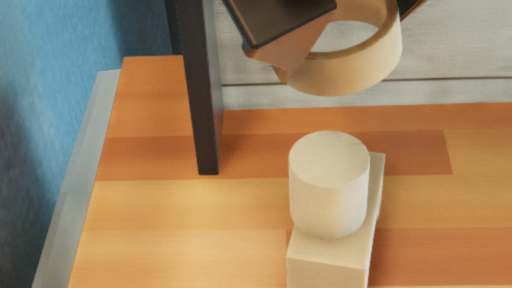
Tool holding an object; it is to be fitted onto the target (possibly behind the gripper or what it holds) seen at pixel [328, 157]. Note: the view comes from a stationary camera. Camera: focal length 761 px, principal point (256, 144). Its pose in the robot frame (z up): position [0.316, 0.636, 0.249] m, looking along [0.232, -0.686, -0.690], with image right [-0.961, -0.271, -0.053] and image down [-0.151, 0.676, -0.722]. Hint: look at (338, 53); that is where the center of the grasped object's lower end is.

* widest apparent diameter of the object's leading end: 127 px
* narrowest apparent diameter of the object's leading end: 81 px
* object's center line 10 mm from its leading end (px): (334, 29)
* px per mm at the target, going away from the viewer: 2.0
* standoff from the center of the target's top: 42.8 mm
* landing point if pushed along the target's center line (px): (335, 149)
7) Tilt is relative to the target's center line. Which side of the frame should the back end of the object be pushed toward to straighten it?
Right
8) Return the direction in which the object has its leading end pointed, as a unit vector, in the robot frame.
[-0.14, -0.08, -0.99]
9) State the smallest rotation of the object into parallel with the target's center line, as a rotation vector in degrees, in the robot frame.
[5, -8, 0]
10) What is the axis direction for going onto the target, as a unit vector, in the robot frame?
[0.00, 0.00, -1.00]
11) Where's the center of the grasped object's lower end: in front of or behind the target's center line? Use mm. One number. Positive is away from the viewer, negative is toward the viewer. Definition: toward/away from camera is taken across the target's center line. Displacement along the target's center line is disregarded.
3.8
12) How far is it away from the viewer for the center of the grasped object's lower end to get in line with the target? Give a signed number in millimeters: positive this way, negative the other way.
-3.8
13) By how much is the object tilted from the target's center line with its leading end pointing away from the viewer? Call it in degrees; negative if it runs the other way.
3.1
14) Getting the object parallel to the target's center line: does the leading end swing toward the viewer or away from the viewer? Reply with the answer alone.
toward
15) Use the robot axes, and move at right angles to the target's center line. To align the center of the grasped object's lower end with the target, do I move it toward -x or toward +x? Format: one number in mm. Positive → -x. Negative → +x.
-1.6
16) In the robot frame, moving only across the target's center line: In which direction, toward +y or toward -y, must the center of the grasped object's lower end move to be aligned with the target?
+y
